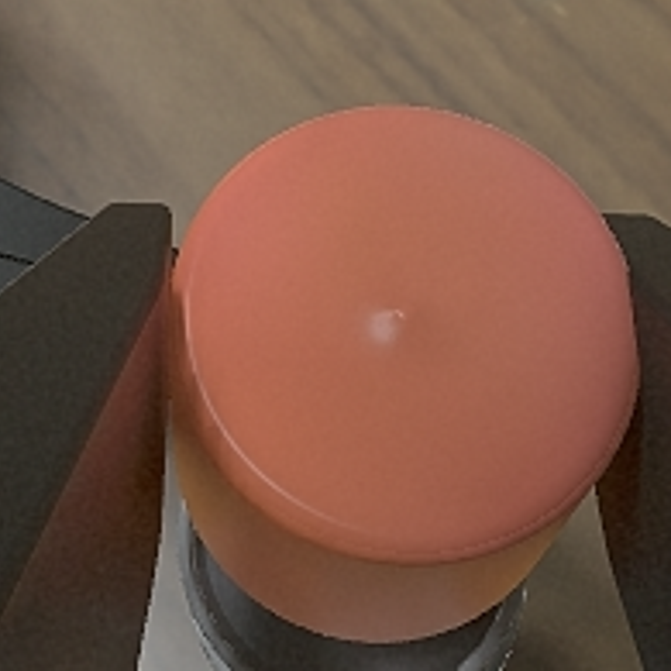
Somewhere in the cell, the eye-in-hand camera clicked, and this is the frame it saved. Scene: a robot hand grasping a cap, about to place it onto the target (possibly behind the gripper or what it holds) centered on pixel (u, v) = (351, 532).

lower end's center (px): (371, 433)
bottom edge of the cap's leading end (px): (379, 643)
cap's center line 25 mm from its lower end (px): (406, 311)
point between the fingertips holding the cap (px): (338, 284)
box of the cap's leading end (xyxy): [172, 246, 569, 643]
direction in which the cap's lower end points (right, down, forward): [-0.01, 0.49, 0.87]
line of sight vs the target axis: 8°
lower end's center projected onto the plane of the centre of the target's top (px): (371, 445)
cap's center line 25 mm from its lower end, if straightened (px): (369, 341)

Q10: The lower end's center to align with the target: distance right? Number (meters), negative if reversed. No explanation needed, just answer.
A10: -0.002

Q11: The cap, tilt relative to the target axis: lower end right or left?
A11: left

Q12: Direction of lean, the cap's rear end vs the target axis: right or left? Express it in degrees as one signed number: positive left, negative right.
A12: -5

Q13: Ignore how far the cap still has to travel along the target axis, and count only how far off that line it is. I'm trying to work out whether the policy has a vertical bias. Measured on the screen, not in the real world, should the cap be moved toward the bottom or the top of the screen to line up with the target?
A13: Bottom

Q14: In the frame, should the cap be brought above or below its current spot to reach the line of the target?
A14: Below

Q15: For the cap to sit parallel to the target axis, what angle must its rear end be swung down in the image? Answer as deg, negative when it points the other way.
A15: 4

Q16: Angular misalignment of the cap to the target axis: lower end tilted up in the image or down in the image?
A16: down
